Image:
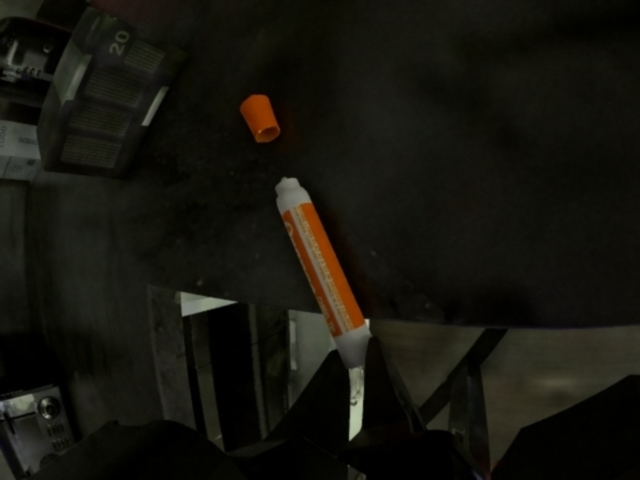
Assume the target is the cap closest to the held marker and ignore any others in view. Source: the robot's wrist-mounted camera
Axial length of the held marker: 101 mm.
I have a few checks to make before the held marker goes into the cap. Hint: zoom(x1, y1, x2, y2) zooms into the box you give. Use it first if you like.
zoom(190, 100, 360, 270)
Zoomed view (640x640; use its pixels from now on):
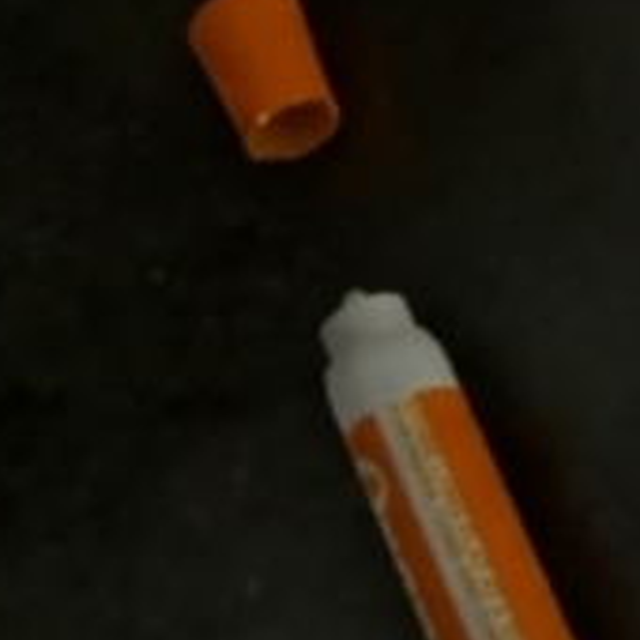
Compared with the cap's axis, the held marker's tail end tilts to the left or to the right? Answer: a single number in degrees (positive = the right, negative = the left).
-1
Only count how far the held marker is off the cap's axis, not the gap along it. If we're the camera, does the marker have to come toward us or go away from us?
away from us
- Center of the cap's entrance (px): (292,131)
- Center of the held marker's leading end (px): (351,292)
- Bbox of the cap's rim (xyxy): [250, 102, 334, 158]
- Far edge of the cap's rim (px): (301,152)
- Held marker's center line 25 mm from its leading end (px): (420,451)
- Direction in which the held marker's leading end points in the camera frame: [-0.40, -0.90, 0.19]
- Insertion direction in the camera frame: [-0.40, -0.90, 0.18]
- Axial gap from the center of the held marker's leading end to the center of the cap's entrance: 29.4 mm
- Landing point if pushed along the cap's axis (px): (280,129)
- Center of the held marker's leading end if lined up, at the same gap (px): (364,292)
